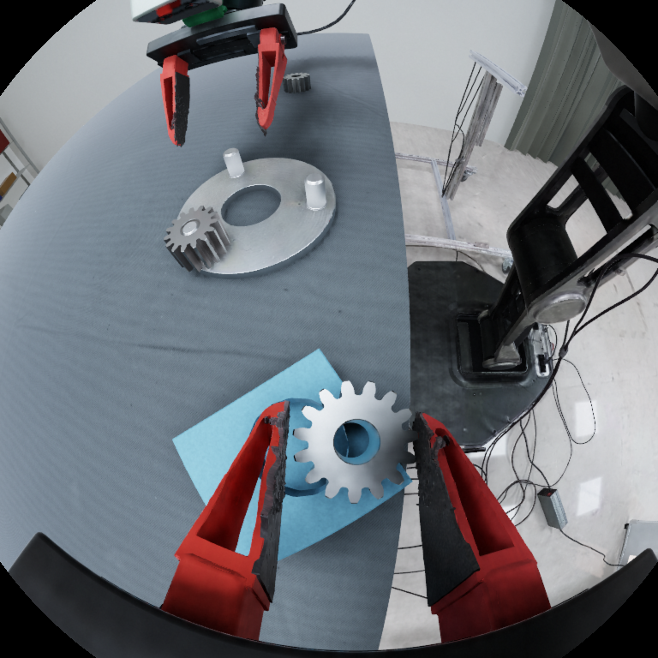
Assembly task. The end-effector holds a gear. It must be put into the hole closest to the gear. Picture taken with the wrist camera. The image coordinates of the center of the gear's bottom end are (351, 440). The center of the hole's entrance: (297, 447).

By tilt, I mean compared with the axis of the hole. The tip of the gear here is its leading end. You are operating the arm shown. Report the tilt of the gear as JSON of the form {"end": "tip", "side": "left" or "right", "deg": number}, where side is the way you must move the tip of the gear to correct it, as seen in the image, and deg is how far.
{"end": "tip", "side": "right", "deg": 2}
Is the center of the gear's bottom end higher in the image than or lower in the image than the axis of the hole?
Higher
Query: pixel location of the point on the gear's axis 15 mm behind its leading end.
(354, 441)
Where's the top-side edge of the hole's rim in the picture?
(298, 397)
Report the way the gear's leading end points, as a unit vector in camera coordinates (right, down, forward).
[0.01, 0.37, 0.93]
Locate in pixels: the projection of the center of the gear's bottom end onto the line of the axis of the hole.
(296, 448)
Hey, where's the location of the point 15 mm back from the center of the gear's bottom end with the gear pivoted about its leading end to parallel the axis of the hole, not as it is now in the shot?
(353, 440)
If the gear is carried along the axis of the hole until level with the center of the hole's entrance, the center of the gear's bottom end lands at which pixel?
(350, 440)
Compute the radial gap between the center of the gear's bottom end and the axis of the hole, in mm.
23
